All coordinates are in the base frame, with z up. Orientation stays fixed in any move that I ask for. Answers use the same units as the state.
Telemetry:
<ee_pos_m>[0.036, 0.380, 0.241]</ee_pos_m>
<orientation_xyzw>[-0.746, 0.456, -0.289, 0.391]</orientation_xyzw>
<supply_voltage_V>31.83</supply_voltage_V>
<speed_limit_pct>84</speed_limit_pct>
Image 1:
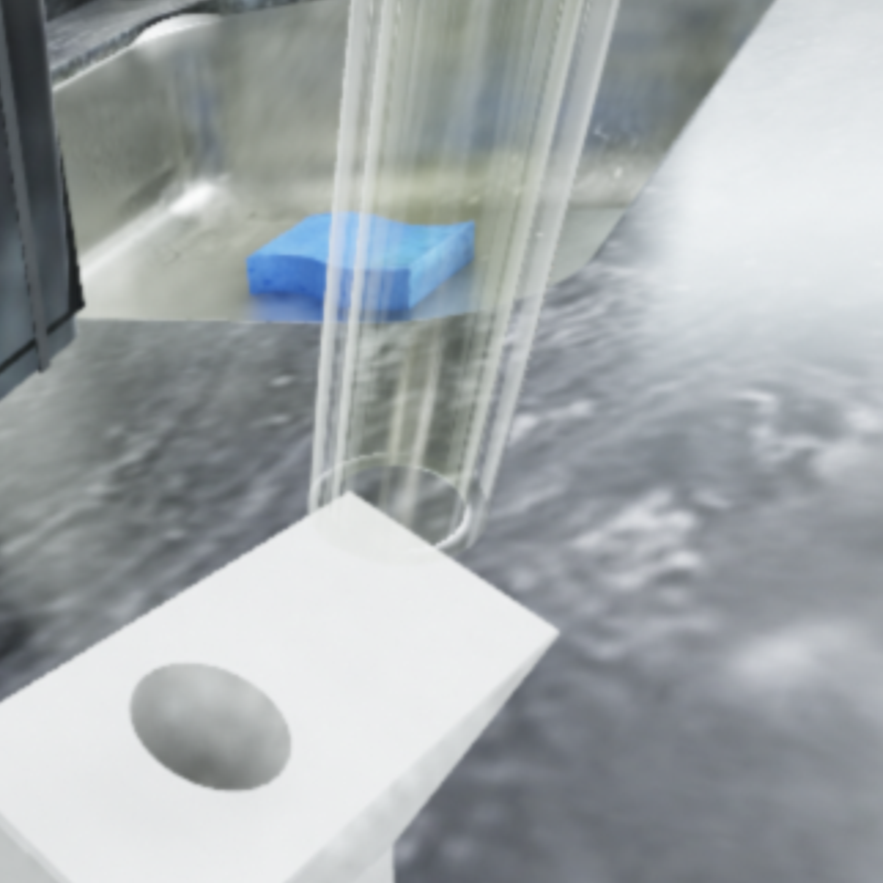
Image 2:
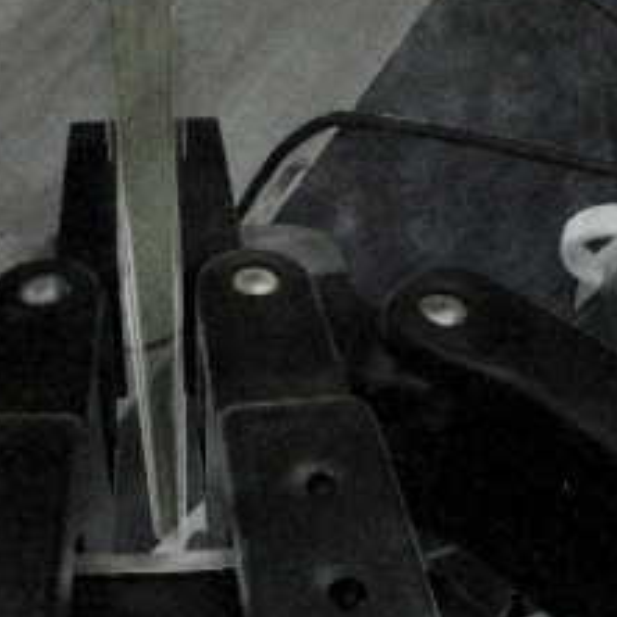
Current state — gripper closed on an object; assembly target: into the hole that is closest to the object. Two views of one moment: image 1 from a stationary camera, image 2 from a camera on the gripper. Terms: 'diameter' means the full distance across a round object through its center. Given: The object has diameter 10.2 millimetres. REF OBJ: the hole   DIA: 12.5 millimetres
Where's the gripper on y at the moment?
0.380 m
